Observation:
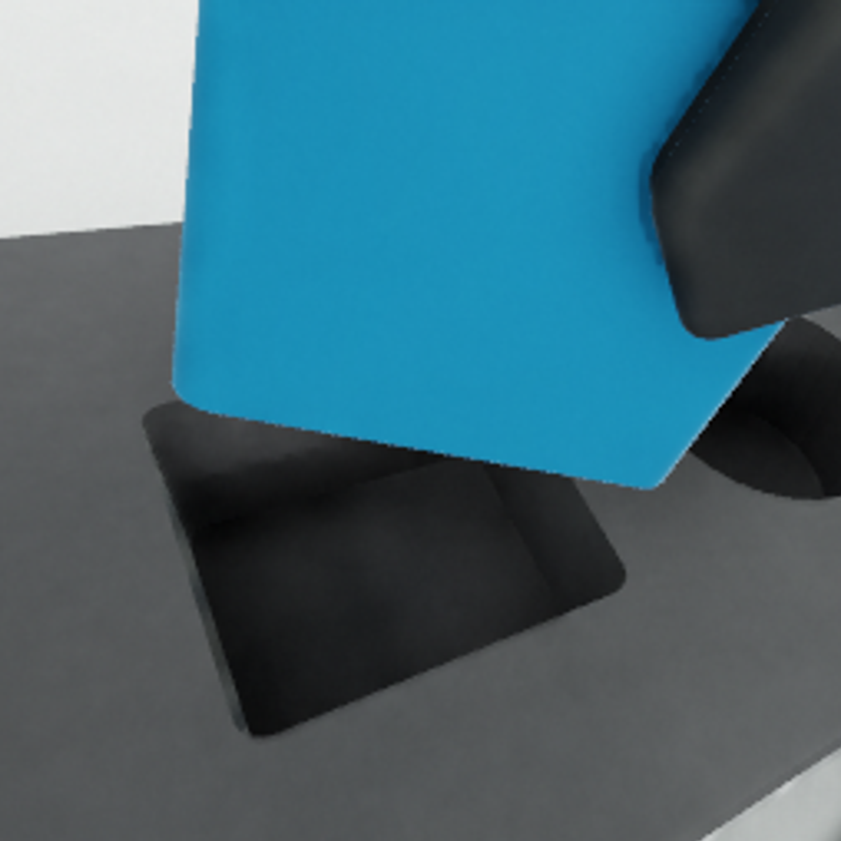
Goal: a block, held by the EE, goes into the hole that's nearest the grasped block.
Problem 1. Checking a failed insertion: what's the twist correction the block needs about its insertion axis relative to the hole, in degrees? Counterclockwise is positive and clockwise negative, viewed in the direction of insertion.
22.7°
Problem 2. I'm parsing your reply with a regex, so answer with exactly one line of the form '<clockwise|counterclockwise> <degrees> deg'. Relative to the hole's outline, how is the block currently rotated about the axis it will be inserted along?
clockwise 22.7 deg
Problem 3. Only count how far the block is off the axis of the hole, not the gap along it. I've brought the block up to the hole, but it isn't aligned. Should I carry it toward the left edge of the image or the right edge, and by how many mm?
The left edge, 5 mm
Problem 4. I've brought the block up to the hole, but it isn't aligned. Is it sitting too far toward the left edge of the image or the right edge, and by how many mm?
The right edge, 5 mm
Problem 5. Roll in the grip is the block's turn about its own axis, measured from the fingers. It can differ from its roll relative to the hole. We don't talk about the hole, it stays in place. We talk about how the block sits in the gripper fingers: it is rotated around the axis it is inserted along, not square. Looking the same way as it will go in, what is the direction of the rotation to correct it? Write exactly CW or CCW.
CCW
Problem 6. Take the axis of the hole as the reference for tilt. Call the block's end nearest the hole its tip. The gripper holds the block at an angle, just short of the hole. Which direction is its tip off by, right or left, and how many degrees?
Left, 12.4 degrees
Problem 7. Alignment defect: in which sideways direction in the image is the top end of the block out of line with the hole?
Right
